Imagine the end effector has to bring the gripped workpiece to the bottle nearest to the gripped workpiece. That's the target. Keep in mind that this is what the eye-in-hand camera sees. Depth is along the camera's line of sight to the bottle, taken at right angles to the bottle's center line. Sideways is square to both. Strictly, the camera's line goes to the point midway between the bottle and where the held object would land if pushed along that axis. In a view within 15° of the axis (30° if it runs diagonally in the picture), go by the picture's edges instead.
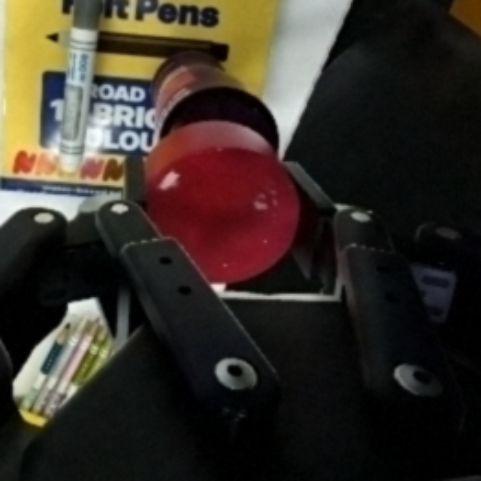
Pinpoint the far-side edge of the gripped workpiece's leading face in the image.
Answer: (235, 241)
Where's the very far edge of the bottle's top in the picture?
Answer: (244, 201)
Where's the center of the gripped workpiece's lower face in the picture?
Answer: (210, 186)
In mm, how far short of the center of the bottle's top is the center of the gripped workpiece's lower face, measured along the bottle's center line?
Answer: 21.6 mm
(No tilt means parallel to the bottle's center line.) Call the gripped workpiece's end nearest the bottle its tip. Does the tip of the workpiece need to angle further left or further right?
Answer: Further left
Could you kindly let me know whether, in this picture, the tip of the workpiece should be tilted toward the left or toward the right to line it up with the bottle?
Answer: The tip should be tilted toward the left.
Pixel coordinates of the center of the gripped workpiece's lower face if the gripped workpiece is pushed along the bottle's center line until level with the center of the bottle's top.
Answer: (201, 162)
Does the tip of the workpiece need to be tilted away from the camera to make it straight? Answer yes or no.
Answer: yes
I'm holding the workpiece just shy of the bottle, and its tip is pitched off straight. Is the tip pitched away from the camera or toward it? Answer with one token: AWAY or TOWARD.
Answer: TOWARD
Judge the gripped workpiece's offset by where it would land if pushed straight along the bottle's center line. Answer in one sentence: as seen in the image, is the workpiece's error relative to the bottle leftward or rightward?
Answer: Its error is leftward.
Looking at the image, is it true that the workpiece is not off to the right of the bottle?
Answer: Yes
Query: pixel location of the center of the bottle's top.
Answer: (224, 156)
